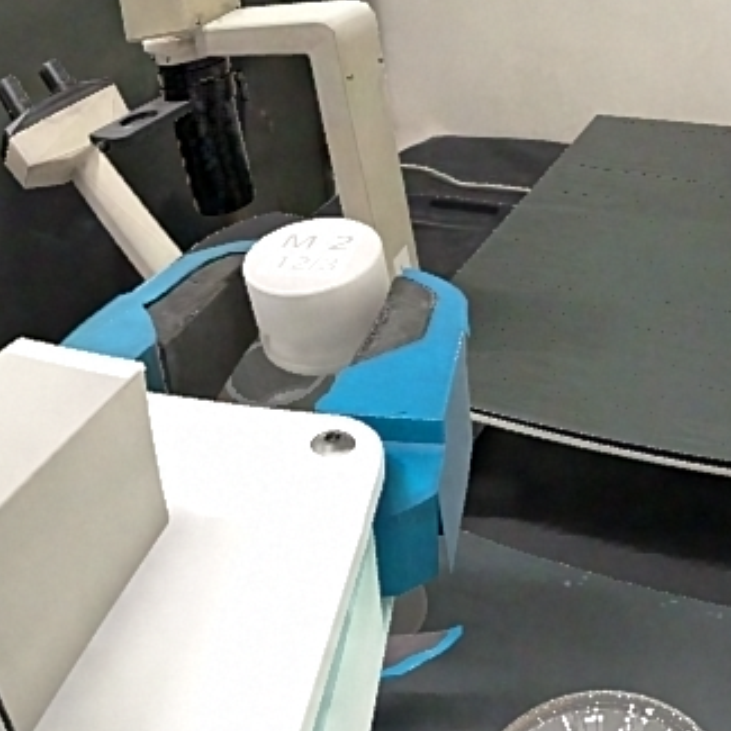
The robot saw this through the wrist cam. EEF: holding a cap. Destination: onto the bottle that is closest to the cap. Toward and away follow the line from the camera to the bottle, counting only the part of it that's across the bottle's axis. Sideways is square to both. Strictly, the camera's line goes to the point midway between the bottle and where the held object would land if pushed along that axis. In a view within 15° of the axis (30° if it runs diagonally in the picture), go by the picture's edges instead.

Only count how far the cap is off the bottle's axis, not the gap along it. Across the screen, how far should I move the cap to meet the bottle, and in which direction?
19.4 mm to the left
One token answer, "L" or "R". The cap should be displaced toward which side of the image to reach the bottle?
L
